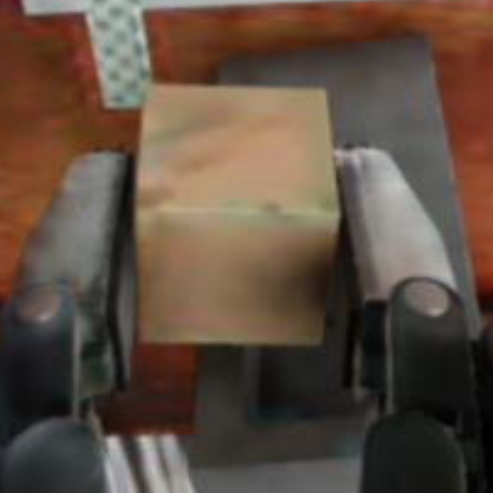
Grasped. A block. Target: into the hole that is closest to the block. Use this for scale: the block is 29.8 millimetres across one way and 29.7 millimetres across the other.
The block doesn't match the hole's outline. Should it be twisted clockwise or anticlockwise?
clockwise
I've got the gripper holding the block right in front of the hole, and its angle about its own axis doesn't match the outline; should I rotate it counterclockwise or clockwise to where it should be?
Rotate it 2° clockwise.
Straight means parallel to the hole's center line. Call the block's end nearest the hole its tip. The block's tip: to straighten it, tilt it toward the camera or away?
Toward, by 2°.
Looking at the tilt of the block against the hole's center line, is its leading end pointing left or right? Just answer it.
left
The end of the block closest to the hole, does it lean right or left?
It leans left.
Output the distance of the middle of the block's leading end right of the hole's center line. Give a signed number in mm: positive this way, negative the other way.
-16
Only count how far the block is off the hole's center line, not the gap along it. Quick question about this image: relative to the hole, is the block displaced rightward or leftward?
It's displaced leftward.
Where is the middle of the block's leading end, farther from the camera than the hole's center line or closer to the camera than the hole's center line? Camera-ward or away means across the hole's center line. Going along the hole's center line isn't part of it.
farther
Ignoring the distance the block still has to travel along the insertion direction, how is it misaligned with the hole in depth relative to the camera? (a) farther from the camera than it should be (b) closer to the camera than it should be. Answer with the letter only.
a
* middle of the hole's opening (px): (336, 338)
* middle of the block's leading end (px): (228, 276)
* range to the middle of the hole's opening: 18.6 cm
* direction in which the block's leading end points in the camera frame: [-0.05, 0.74, 0.67]
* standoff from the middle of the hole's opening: 10 mm
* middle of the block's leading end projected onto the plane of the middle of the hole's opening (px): (238, 315)
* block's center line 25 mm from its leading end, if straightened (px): (201, 167)
